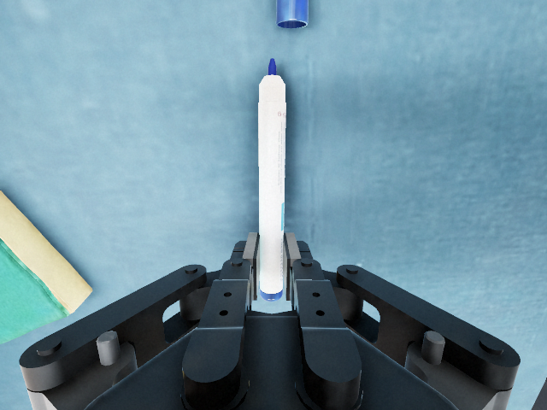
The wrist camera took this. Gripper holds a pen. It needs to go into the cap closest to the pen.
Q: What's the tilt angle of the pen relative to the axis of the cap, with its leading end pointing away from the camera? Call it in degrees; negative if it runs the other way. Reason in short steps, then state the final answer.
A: If it were straight, the pen would be seen about 83° from end-on
It's seen about 76° from end-on
Its rear end leans 83 - 76 = 7° closer to the camera, so its leading end points farther from the camera
Answer: 7
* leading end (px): x=272, y=58
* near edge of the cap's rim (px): x=292, y=20
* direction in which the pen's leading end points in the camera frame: [0.01, -0.97, -0.25]
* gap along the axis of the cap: 14.5 mm
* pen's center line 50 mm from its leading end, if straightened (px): x=272, y=160
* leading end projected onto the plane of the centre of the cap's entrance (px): x=272, y=23
